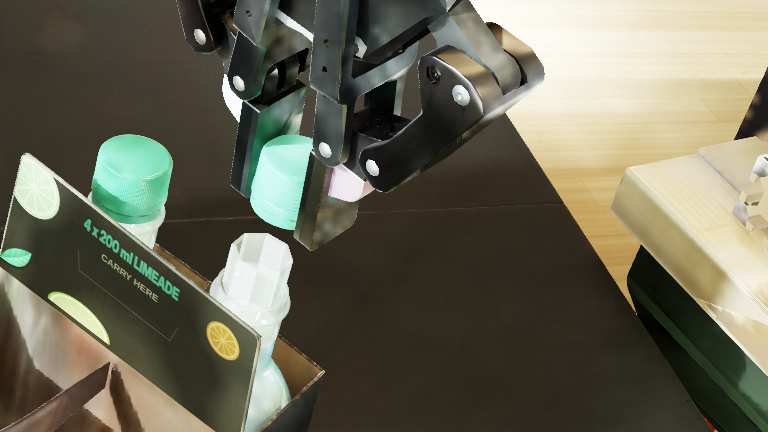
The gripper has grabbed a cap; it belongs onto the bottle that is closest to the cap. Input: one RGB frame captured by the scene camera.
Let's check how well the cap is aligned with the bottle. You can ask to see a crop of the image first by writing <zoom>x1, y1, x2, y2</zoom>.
<zoom>200, 160, 370, 330</zoom>
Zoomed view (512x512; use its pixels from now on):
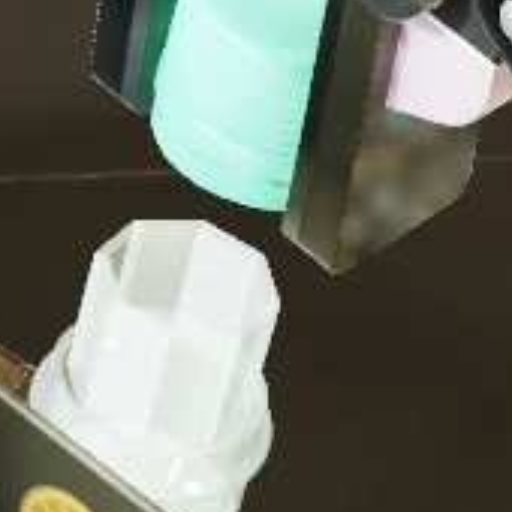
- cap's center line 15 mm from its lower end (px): (294, 26)
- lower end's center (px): (265, 137)
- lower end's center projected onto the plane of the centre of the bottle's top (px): (235, 248)
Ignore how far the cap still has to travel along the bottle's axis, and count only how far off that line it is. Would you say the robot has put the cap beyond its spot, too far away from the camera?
Yes
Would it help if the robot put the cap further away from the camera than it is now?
No
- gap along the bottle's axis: 15.6 mm
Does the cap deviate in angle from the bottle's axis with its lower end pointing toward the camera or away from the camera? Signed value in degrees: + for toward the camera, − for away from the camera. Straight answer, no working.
1
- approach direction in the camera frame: [-0.24, 0.76, 0.60]
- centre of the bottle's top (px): (187, 278)
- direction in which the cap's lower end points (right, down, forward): [-0.23, 0.77, 0.59]
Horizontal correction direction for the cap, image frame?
left
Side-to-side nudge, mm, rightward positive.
-4.1 mm
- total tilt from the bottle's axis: 1 degree
